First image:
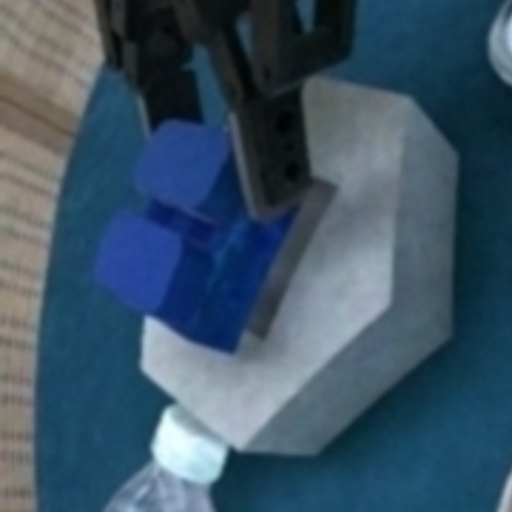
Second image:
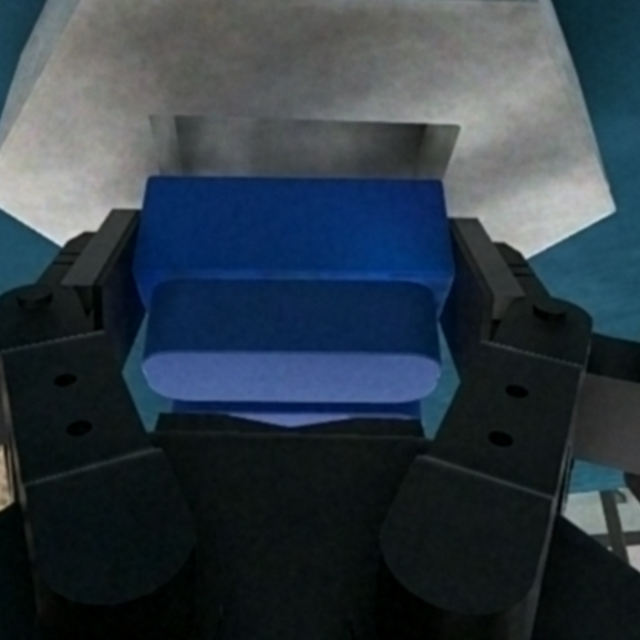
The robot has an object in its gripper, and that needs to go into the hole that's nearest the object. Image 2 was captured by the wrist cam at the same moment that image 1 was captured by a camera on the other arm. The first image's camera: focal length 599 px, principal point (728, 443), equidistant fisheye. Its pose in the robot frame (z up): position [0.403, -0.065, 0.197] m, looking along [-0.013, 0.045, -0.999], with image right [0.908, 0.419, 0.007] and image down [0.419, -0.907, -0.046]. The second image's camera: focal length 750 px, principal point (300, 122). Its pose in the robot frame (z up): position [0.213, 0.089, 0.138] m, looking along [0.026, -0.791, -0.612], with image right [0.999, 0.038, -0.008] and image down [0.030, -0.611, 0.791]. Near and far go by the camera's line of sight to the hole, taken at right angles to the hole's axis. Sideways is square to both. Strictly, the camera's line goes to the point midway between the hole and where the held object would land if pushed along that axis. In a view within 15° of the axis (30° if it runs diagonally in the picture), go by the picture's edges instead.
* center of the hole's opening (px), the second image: (299, 204)
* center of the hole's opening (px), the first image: (249, 237)
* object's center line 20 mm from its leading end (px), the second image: (293, 330)
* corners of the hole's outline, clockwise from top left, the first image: (249, 141), (346, 173), (260, 352), (174, 295)

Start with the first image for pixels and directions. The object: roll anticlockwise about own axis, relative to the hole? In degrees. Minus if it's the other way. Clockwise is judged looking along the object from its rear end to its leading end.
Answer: 2

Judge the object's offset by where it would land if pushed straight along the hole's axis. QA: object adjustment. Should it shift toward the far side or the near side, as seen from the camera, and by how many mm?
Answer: Near side, 0.8 mm

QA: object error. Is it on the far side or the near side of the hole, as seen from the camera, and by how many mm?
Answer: Far side, 0.8 mm
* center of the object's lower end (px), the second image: (295, 249)
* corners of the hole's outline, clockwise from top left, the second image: (148, 114), (462, 123), (412, 270), (177, 264)
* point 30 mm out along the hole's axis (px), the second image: (298, 326)
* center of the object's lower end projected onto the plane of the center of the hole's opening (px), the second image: (295, 217)
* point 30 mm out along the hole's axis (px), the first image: (194, 208)
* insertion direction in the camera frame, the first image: [-0.01, 0.05, 1.00]

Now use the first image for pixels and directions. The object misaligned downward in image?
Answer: Yes
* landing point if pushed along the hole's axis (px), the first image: (241, 252)
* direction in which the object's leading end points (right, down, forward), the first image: [-0.01, 0.07, 1.00]
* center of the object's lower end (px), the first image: (225, 245)

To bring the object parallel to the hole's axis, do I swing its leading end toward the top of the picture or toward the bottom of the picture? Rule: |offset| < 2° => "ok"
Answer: ok

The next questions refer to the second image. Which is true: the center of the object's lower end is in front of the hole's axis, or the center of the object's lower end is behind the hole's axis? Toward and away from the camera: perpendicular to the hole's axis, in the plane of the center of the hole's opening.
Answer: behind

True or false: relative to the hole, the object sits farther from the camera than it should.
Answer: True
